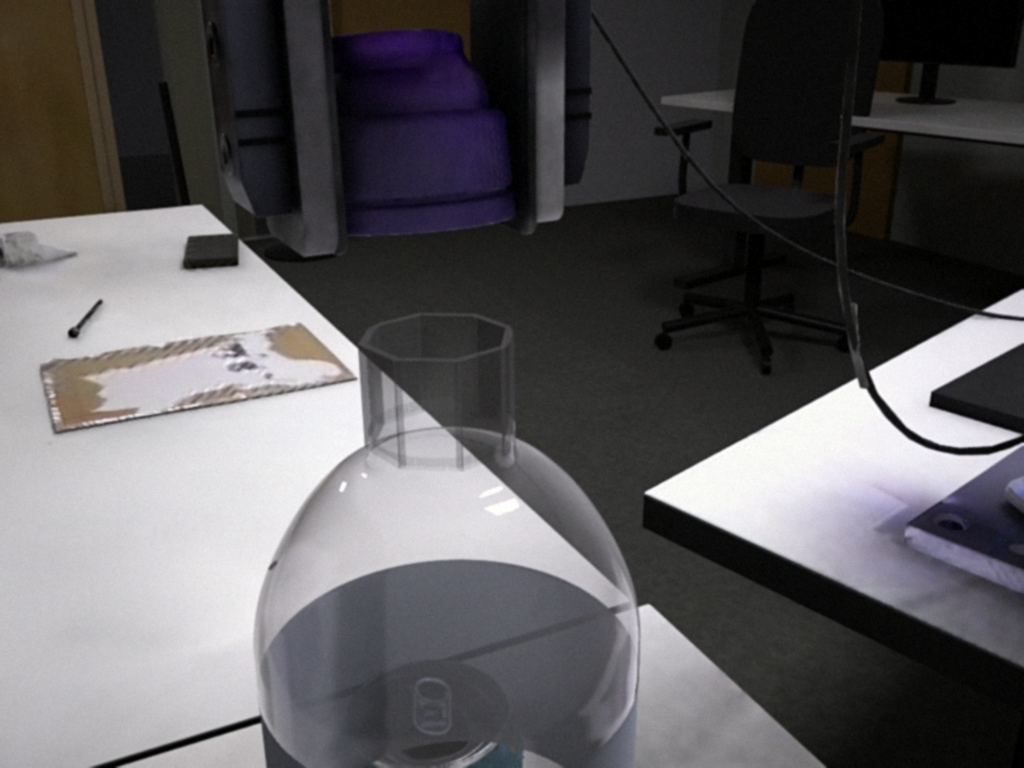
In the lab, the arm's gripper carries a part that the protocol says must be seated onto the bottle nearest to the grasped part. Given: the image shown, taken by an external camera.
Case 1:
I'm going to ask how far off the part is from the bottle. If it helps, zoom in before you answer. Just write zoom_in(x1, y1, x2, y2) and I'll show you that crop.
zoom_in(70, 0, 600, 530)
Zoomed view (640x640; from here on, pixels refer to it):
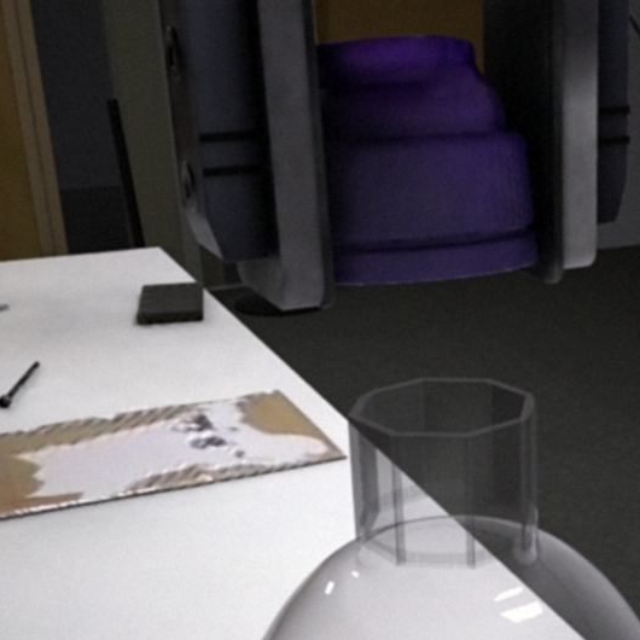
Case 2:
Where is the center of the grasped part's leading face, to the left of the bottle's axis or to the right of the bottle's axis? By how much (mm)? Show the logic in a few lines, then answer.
Bottom at (417, 269), bottle at (443, 404)
Gap along the axis ≈ 19.5 mm
Pushed straight on, it lands at (423, 408)
Its miss has a component of 20.1 px to the left
Scale that way ≈ 7.21 px/mm
Offset = 20.1 / 7.21 = 2.8 mm
=> Left, 2.8 mm
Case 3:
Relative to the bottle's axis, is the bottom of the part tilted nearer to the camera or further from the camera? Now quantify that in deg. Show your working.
Bottom at (417, 269)
20 mm back along its center line: (402, 113)
If it were straight, that would be at (410, 113)
The difference has a component of 1.9 px further from the camera
At about 0.8 px/mm, that's 1.9 / 0.8 = 2.4 mm
Its rear end leans asin(2.4 / 20) = 7° that way, so its bottom points nearer to the camera
=> Nearer, 7°
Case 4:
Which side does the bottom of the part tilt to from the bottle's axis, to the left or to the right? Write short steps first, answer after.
Bottom at (417, 269)
20 mm back along its center line: (402, 113)
If it were straight, that would be at (410, 113)
The difference has a component of 8.3 px to the left
At about 7.89 px/mm, that's 8.3 / 7.89 = 1.1 mm
Its rear end leans asin(1.1 / 20) = 3° that way, so its bottom points to the right
=> Right
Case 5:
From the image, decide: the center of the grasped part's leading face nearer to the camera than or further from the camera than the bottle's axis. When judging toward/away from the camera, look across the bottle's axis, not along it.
Nearer
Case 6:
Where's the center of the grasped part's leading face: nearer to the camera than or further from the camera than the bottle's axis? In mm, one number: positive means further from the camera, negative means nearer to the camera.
-1.5
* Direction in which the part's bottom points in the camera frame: [0.07, 0.96, 0.26]
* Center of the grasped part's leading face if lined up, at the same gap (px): (438, 266)
